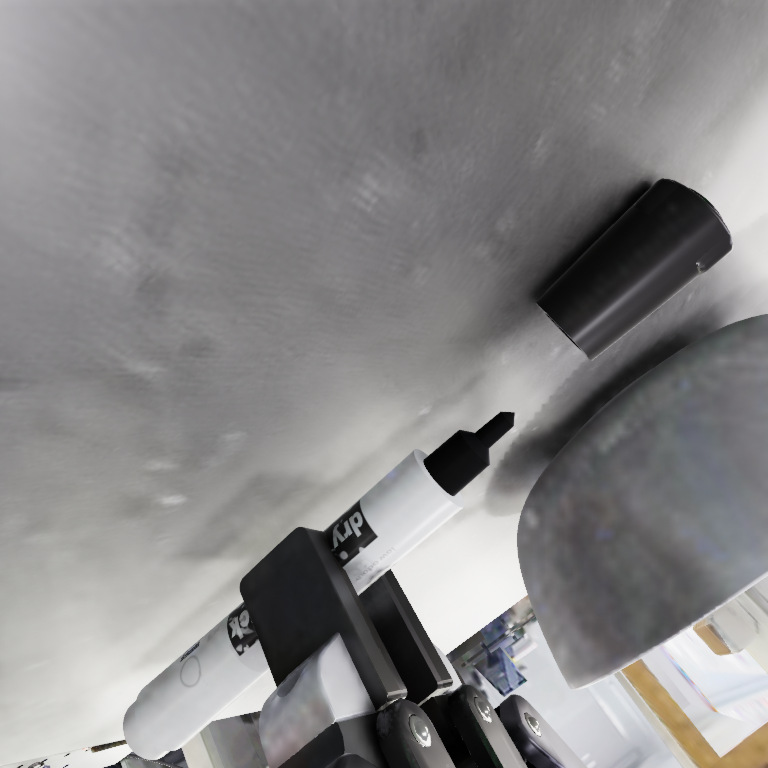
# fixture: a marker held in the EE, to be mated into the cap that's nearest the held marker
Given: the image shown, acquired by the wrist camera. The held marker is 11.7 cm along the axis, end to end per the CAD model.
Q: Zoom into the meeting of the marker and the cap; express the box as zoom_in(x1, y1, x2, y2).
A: zoom_in(360, 270, 680, 590)
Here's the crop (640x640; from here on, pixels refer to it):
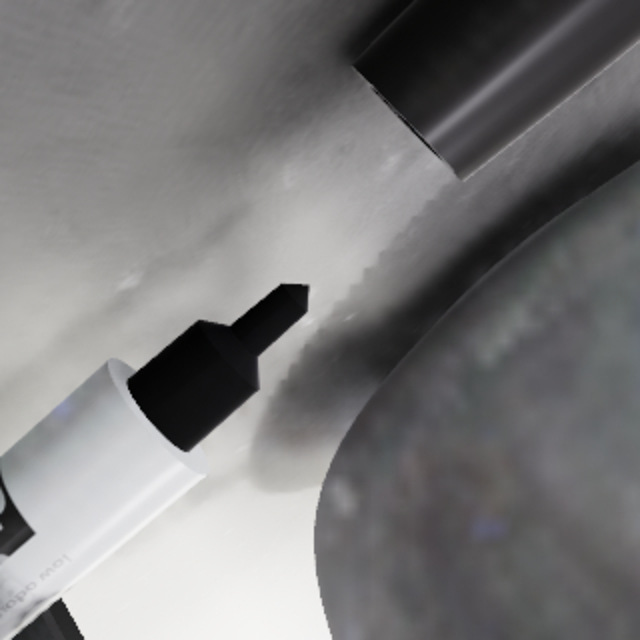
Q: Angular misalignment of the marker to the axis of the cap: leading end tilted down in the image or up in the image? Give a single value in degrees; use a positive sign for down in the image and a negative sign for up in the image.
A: 0.3
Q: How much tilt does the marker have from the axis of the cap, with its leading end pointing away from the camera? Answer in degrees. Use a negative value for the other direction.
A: 3.6
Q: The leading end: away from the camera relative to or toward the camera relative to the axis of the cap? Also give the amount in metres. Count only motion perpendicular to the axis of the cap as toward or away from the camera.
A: Unclear from this view: somewhere between 0.0190 m toward and 0.0050 m away. I'd look again from closer, or from another side.
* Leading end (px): (309, 284)
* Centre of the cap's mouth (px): (406, 123)
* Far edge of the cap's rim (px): (406, 124)
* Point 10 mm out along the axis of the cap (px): (330, 191)
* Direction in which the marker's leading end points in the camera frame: [0.72, -0.67, -0.19]
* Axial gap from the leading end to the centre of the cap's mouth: 0.0180 m
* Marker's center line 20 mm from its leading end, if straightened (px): (168, 407)
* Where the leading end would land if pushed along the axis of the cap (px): (446, 164)
